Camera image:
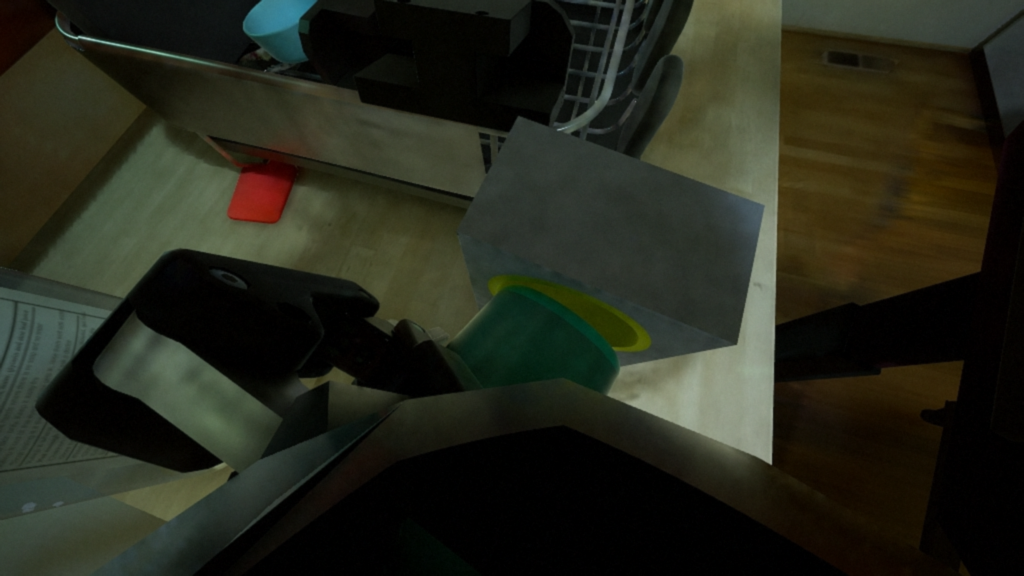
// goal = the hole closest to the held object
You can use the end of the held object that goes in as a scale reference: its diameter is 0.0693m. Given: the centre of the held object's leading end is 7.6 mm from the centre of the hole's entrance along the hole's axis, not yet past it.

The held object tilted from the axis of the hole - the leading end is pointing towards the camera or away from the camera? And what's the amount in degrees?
Away, 2°
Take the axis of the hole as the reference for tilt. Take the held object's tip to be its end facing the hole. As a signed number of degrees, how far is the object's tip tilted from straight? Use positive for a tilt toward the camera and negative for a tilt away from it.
-2°
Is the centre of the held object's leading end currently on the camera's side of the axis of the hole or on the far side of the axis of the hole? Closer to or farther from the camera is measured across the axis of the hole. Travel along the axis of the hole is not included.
Camera's side
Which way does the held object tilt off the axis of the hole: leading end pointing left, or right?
Right
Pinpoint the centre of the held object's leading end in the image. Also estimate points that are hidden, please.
(558, 327)
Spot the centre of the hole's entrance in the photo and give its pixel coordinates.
(563, 317)
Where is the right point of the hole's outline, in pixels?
(634, 344)
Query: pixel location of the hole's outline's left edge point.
(497, 291)
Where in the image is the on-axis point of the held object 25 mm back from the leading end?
(527, 371)
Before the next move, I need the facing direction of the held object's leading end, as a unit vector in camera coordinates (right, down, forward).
[0.60, -0.75, 0.27]
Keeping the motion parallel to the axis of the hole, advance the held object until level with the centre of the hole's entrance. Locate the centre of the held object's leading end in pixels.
(564, 313)
